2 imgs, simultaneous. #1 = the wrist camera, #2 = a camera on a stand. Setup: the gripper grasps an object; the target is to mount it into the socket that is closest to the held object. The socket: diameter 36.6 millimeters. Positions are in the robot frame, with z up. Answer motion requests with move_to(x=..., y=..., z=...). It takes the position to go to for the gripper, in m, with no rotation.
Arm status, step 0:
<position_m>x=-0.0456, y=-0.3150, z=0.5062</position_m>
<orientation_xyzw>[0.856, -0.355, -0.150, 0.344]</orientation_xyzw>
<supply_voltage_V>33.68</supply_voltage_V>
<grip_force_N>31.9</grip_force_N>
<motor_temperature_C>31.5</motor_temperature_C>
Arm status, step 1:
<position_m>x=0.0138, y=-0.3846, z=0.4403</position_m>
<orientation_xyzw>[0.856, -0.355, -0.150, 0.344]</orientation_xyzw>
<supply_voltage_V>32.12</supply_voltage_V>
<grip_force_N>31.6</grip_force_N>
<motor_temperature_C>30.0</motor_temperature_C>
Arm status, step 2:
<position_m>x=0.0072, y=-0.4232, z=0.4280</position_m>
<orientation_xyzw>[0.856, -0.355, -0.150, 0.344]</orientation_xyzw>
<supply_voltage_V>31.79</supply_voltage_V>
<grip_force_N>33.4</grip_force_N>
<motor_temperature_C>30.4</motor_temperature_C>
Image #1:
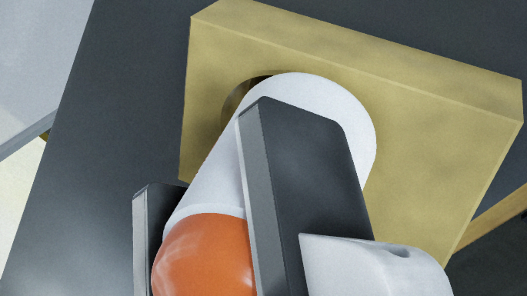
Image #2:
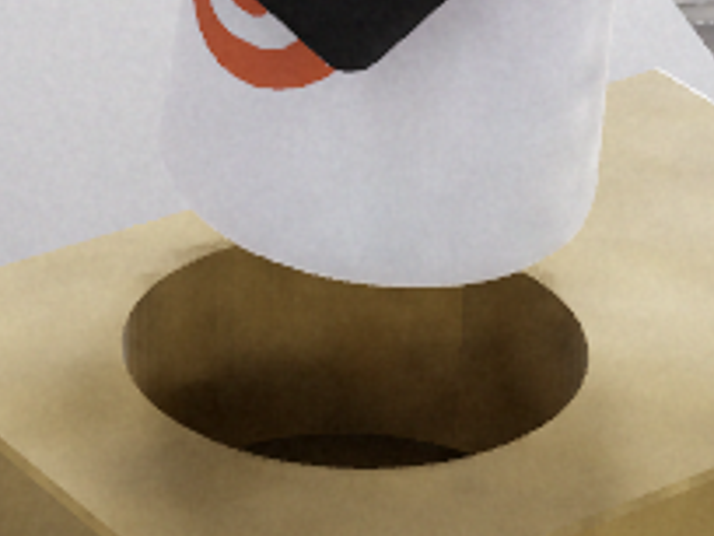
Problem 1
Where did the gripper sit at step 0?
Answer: x=-0.0456, y=-0.3150, z=0.5062

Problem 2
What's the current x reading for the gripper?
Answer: 0.0072
